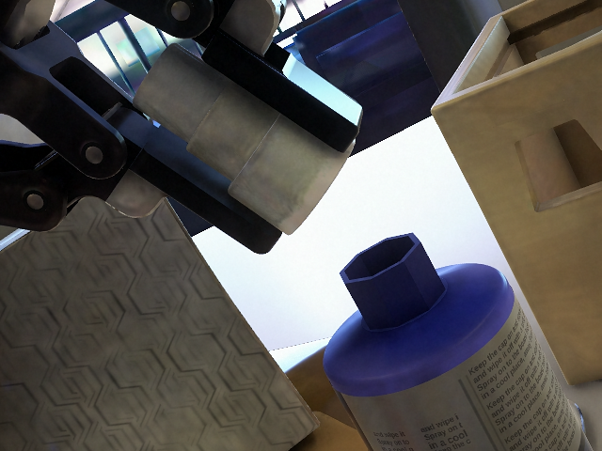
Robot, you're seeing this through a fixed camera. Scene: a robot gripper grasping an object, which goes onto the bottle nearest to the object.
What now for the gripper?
Swing the object's top 27° right and 8° towards the camera, pivoting on its bottom. Move the object 4 mm right and 5 mm away from the camera. Then push it straight on.
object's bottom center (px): (322, 187)
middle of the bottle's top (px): (379, 257)
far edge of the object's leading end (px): (321, 179)
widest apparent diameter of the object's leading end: 118 px
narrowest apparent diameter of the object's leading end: 11 px
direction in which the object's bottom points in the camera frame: [0.82, 0.56, 0.10]
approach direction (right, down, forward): [0.47, 0.84, 0.26]
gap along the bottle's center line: 23 mm
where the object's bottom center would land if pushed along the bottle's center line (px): (368, 271)
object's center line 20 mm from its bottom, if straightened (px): (281, 112)
